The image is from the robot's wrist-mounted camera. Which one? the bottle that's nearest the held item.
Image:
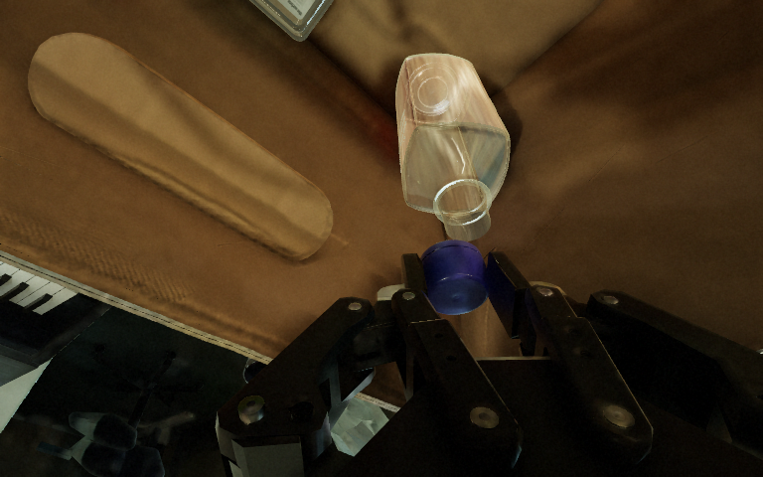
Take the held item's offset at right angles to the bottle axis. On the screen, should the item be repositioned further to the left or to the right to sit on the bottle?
It should be repositioned further to the right.

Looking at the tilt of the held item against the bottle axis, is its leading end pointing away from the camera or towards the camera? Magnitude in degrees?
1° away
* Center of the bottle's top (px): (468, 226)
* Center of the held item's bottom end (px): (449, 261)
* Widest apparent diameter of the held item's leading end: 63 px
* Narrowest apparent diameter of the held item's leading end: 42 px
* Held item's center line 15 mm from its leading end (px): (454, 285)
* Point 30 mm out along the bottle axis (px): (479, 269)
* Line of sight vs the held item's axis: 48°
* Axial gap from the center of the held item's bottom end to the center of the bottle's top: 21.2 mm
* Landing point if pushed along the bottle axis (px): (444, 231)
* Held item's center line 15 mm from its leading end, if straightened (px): (454, 285)
